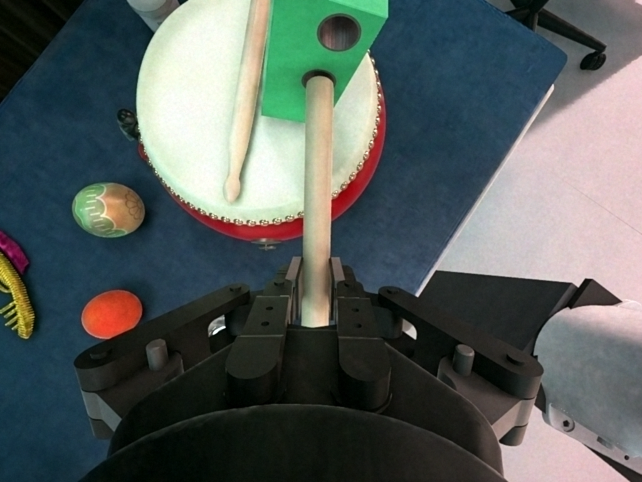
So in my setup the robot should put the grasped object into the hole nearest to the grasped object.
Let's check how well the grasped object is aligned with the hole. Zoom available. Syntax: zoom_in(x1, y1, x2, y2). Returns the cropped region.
zoom_in(240, 40, 410, 210)
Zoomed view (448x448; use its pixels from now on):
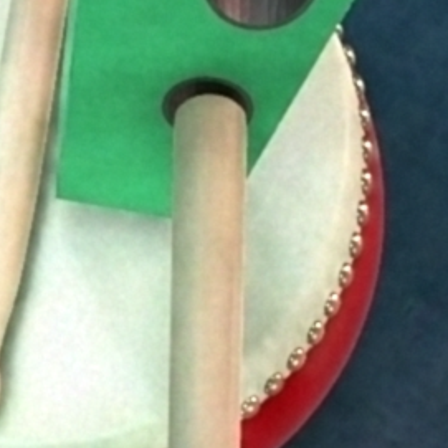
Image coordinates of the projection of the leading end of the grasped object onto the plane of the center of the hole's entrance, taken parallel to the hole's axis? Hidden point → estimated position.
[211, 87]
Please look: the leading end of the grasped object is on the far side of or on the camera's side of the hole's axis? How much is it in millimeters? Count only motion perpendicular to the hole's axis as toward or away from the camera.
7.7 mm to the camera's side
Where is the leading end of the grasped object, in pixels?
[210, 108]
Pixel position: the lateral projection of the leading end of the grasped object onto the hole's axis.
[207, 130]
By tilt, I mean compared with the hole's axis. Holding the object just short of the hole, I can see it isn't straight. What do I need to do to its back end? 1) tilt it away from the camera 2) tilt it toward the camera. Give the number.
2
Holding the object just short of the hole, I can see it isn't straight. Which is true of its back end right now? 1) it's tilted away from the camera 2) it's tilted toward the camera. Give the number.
1
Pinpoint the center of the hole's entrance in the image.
[207, 110]
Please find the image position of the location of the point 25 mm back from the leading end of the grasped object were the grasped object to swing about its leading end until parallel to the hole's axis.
[208, 215]
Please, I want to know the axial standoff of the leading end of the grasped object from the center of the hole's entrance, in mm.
5.2
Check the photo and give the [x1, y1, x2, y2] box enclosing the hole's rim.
[167, 81, 247, 135]
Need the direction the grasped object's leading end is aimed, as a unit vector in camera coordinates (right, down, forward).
[0.02, -1.00, -0.03]
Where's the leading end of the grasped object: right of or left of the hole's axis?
right
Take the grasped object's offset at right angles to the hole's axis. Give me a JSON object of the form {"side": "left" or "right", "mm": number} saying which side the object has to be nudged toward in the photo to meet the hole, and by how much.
{"side": "left", "mm": 0.7}
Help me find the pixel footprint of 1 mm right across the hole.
4.2
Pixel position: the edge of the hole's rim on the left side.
[167, 108]
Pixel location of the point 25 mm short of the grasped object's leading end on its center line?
[208, 220]
